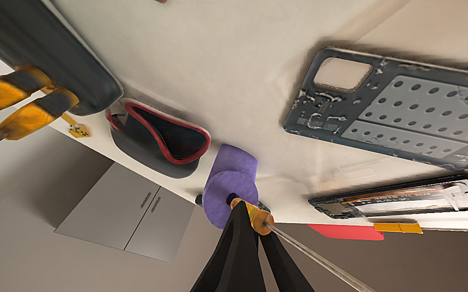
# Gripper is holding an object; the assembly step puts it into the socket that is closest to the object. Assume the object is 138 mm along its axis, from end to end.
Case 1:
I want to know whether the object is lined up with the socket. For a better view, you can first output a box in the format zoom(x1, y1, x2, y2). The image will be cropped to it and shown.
zoom(190, 150, 290, 250)
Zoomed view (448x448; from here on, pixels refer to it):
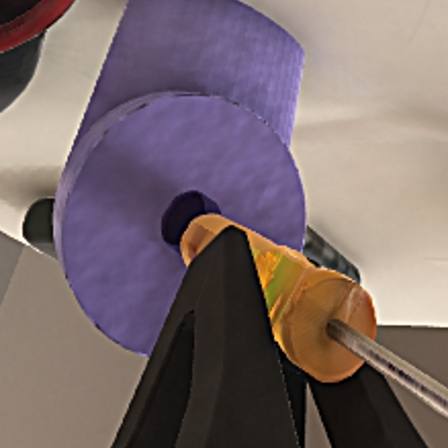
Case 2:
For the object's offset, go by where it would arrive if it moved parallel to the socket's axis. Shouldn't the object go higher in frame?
Yes
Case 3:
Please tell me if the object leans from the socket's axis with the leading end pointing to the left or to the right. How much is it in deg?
0°
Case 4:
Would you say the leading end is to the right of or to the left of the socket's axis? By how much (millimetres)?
2.7 mm right
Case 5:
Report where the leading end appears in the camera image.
[205, 242]
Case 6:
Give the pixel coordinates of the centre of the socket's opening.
[191, 223]
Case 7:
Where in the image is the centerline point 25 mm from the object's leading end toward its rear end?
[252, 273]
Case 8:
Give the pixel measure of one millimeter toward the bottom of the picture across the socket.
4.9
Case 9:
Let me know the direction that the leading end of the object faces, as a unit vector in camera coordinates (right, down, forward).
[-0.32, 0.13, 0.94]
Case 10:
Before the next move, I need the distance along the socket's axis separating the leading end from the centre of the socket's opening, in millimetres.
0.8
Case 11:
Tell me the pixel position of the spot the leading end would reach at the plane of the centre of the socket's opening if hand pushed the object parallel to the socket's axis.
[204, 241]
